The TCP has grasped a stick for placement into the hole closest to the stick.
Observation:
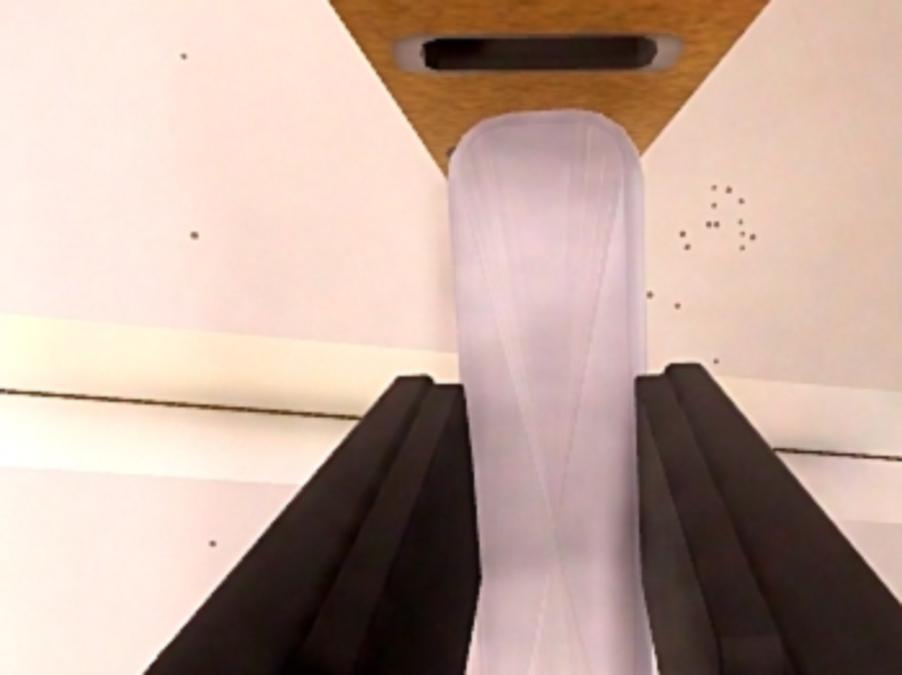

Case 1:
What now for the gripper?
Turn the stick 11 degrees clockwise, as seen from its tail end. Shift the stick 5.1 mm to the near side. Then push it straight in.
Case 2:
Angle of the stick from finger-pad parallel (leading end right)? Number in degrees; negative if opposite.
1
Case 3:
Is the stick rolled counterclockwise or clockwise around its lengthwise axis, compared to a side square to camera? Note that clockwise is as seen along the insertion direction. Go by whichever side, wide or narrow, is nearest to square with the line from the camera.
Counterclockwise
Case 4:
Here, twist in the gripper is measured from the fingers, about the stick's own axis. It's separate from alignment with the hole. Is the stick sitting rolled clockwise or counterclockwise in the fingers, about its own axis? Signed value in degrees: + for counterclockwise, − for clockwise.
7
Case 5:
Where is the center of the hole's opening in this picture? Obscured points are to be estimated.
(540, 54)
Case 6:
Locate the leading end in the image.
(542, 112)
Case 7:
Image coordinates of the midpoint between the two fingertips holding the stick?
(555, 472)
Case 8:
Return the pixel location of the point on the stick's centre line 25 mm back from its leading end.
(552, 357)
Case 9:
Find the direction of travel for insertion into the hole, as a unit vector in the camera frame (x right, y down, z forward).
[-0.04, -0.98, -0.18]
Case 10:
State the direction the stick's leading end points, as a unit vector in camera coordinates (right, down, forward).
[-0.03, -0.98, -0.17]
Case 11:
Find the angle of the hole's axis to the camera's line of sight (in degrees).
72
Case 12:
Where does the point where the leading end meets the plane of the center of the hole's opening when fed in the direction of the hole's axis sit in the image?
(540, 72)
